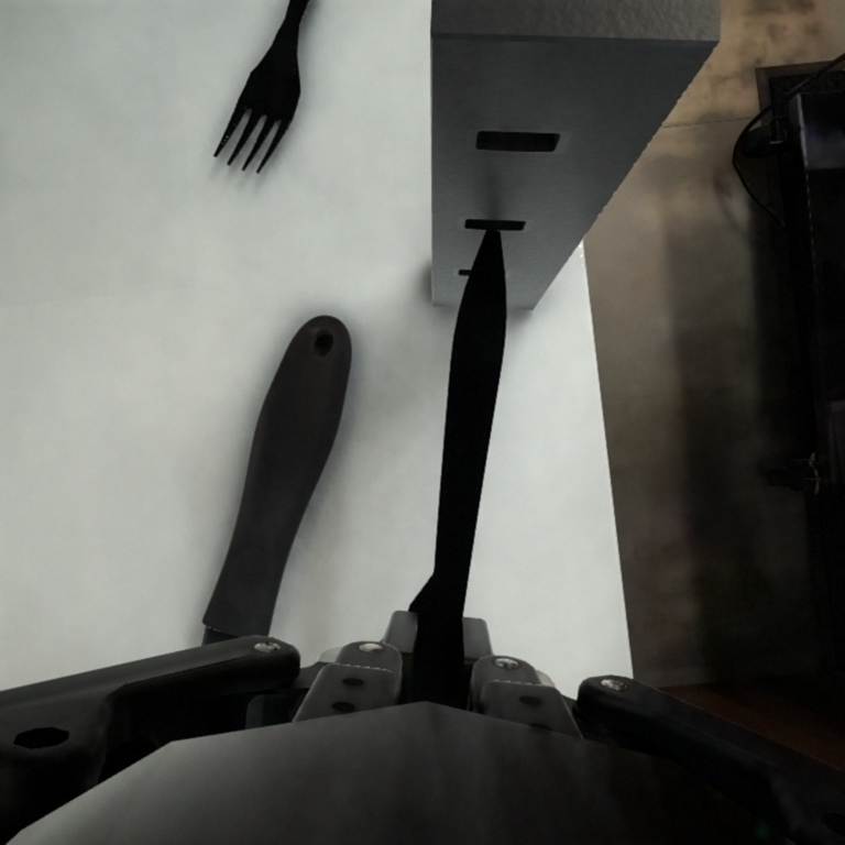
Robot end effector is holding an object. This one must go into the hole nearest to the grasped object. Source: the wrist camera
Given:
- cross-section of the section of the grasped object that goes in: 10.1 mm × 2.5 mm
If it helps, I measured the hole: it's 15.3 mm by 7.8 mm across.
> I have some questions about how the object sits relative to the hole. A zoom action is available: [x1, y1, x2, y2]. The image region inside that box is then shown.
[420, 210, 590, 380]
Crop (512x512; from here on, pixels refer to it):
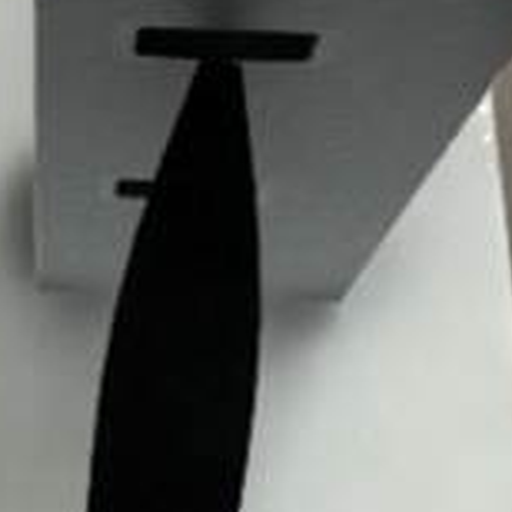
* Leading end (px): (219, 63)
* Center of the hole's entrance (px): (224, 45)
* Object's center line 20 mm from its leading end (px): (193, 294)
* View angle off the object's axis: 70.6°
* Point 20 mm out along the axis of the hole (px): (216, 278)
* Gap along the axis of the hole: 0.001 m
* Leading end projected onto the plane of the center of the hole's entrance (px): (220, 47)
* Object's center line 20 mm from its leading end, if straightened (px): (211, 295)
